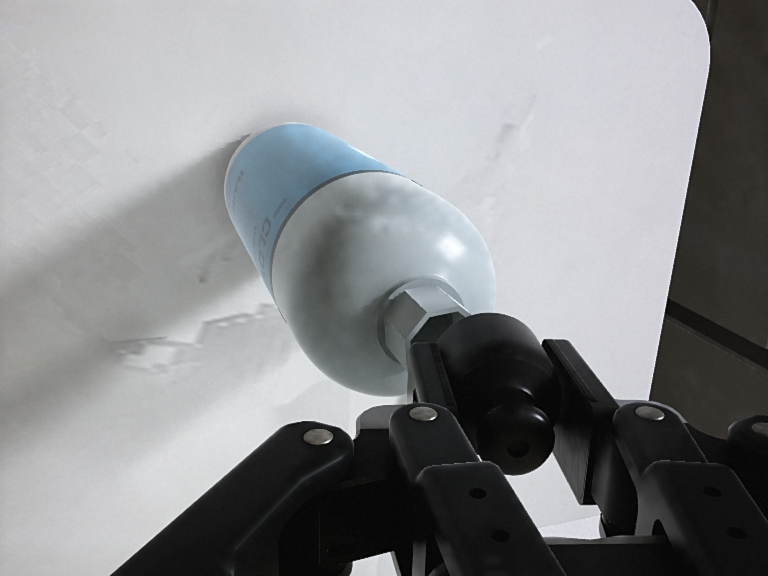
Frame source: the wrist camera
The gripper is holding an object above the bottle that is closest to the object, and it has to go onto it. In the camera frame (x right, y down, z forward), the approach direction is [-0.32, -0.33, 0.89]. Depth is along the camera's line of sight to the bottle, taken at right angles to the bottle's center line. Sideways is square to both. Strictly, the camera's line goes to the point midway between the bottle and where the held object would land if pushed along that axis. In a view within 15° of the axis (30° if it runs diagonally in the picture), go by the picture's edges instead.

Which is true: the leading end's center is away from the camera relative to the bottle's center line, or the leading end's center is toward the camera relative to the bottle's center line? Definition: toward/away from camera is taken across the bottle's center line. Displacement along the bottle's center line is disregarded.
Away

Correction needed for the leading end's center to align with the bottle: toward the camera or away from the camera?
Toward

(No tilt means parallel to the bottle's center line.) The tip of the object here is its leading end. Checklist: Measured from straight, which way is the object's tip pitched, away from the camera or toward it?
The tip is pitched 10° away from the camera.

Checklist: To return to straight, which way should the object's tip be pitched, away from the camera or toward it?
The tip should be pitched 10° toward the camera.

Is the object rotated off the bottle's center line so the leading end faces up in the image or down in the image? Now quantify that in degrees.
Up, 12 degrees

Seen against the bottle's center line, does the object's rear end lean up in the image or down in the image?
Down
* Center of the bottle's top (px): (445, 347)
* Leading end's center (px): (484, 362)
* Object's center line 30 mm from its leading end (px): (511, 429)
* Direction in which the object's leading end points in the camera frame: [-0.05, -0.36, 0.93]
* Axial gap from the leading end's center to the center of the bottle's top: 8.9 mm
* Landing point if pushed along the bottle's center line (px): (469, 347)
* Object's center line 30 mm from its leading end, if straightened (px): (549, 424)
